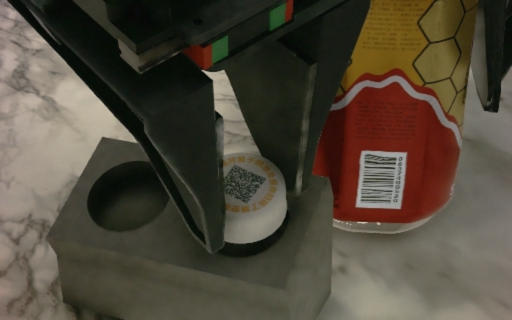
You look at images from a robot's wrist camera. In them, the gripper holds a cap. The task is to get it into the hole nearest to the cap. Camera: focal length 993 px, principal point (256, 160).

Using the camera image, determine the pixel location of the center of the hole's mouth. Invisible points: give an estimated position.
(244, 218)
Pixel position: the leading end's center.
(241, 207)
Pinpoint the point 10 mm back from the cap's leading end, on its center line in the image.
(241, 188)
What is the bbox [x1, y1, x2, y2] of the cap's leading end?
[196, 172, 286, 244]
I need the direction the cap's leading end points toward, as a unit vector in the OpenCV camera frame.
[0.00, 0.66, 0.76]
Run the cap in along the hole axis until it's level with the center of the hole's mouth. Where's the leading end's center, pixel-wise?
(244, 217)
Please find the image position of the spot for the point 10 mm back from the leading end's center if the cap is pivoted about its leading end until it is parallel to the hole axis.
(235, 190)
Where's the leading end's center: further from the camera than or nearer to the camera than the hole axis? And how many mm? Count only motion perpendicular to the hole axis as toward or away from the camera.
0.3 mm further
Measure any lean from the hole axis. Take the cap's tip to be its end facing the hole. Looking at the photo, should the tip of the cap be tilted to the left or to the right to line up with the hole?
To the right.
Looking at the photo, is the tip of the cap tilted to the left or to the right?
To the left.
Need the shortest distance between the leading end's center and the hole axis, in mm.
0.5
